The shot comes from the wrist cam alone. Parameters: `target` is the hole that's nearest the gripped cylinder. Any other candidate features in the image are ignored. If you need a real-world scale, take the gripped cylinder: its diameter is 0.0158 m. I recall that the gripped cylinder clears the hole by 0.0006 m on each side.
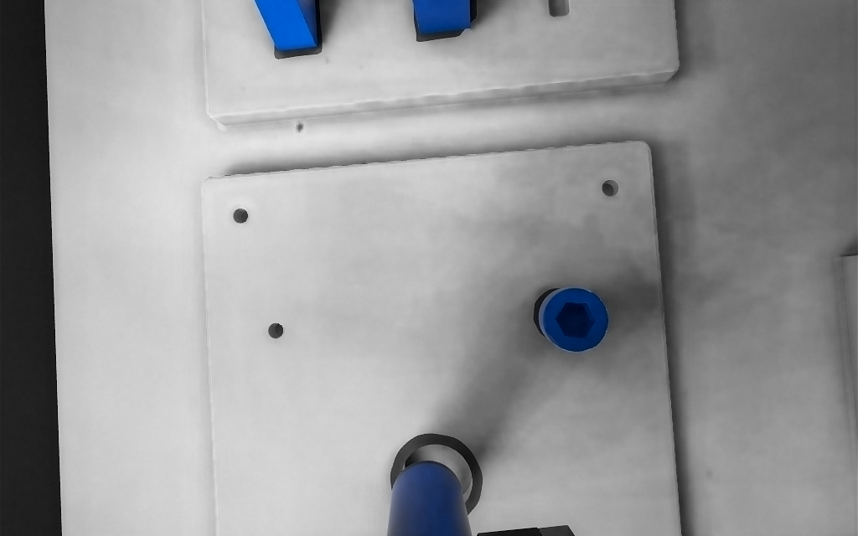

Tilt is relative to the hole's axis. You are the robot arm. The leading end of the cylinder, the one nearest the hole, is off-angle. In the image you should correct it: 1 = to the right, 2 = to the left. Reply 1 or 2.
1
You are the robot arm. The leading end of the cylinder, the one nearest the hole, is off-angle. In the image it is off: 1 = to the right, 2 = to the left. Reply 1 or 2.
2
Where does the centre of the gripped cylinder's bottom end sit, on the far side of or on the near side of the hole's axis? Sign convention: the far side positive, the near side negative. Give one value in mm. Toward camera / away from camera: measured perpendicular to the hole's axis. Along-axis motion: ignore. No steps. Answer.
+0.8
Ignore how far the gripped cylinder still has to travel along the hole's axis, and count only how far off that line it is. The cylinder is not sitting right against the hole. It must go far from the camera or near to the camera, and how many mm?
Near to the camera, by 0.8 mm.
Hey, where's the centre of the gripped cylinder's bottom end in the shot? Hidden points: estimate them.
[426, 495]
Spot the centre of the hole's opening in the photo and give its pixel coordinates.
[436, 480]
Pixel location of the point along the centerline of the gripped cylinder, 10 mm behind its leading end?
[428, 515]
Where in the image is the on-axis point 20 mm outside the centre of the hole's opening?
[428, 519]
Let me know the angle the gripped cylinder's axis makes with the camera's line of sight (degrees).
22
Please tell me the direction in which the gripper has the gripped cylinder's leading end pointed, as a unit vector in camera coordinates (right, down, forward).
[-0.03, 0.03, 1.00]
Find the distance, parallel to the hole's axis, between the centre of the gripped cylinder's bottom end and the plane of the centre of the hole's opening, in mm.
7.4 mm
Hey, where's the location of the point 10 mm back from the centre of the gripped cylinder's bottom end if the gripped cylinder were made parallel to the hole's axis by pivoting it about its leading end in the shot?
[422, 515]
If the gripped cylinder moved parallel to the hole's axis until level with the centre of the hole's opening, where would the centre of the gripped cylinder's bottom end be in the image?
[430, 482]
